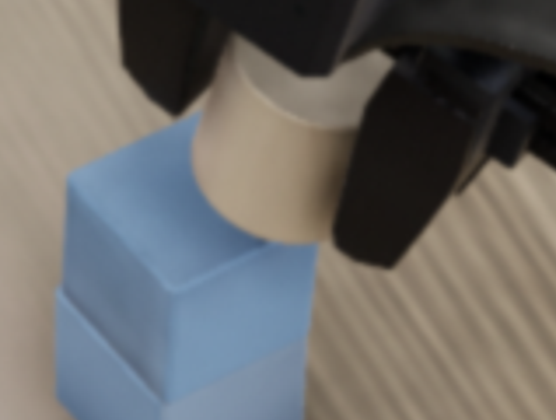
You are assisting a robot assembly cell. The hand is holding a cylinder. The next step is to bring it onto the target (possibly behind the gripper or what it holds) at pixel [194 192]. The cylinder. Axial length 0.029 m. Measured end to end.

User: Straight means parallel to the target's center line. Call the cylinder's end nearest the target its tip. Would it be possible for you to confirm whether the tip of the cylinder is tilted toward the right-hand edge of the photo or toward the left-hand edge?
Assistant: It is tilted toward the left-hand edge.
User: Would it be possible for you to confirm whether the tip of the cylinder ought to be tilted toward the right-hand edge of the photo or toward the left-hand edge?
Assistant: It ought to be tilted toward the right-hand edge.
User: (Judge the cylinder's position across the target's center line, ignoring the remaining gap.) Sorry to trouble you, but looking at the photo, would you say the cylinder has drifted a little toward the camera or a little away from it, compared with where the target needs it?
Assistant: toward
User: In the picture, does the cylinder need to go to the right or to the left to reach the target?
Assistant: It needs to go to the left.
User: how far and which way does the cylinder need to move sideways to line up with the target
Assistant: 13.2 mm left
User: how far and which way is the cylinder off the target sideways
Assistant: 13.2 mm right
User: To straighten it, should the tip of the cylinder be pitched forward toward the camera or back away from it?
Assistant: The tip should be pitched forward toward the camera.
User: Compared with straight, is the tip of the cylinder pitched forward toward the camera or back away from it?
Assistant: The tip is pitched back away from the camera.
